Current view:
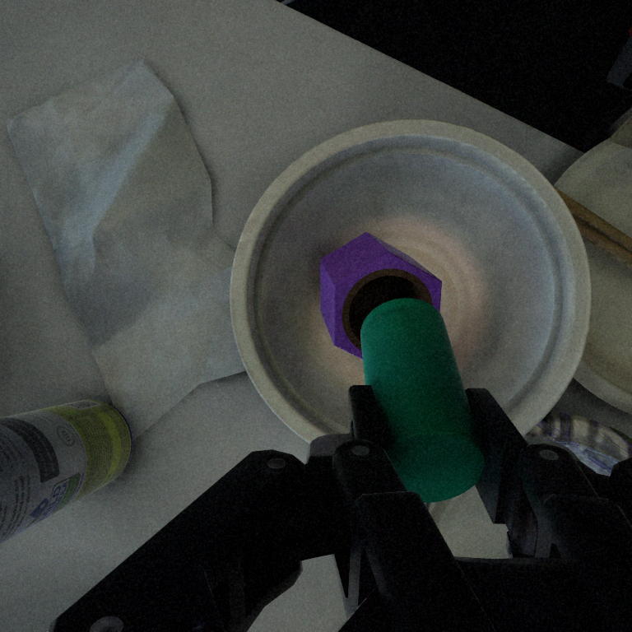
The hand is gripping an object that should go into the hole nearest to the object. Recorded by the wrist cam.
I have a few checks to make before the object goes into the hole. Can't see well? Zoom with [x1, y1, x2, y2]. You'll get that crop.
[250, 180, 560, 490]
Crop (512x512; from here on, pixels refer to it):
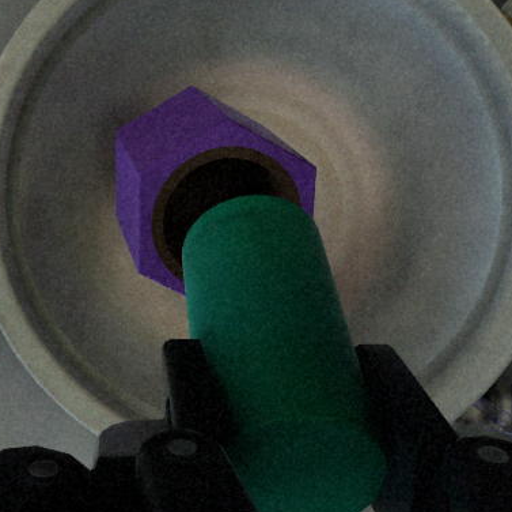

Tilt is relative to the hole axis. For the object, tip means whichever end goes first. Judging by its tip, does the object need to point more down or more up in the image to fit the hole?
down

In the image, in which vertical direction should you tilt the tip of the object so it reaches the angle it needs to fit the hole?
Down

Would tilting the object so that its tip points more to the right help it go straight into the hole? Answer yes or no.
no

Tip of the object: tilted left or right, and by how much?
Right by 6°

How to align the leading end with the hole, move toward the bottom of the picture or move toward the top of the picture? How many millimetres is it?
0 mm

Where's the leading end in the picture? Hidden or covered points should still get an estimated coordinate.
[251, 250]

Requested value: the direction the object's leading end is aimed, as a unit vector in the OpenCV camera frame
[0.00, -0.60, 0.80]

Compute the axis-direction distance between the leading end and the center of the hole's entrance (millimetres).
20 mm

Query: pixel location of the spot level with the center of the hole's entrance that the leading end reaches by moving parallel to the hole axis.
[228, 221]

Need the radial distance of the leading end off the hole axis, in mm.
0 mm
